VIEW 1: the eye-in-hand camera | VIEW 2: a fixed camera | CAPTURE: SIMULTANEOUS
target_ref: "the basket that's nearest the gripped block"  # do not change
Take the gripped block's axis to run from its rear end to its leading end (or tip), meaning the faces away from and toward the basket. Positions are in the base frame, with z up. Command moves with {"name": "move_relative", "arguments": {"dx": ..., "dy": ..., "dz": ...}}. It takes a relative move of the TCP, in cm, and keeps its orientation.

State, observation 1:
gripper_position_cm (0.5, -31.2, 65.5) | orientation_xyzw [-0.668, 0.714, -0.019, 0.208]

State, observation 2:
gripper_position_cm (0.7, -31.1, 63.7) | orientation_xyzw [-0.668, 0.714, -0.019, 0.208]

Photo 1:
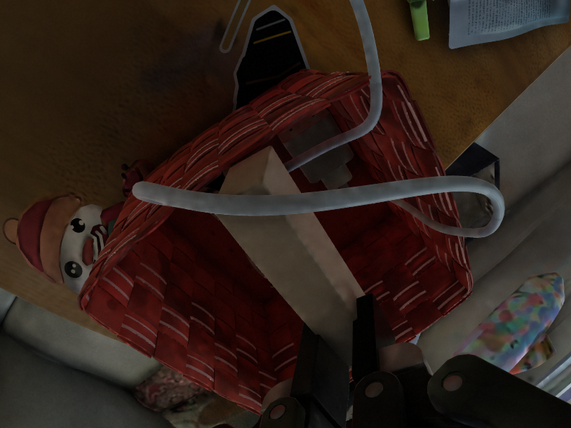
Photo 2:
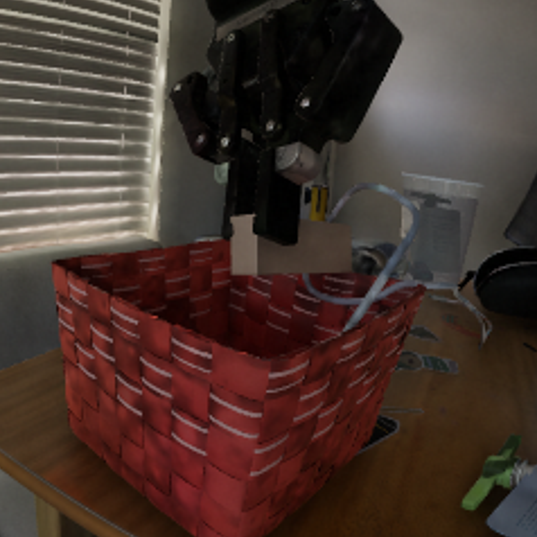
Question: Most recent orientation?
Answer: [-0.668, 0.714, -0.019, 0.208]
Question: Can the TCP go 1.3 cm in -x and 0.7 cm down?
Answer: {"name": "move_relative", "arguments": {"dx": -1.3, "dy": 0.0, "dz": -0.7}}
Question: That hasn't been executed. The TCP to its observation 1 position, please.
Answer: {"name": "move_relative", "arguments": {"dx": -0.2, "dy": -0.1, "dz": 1.8}}
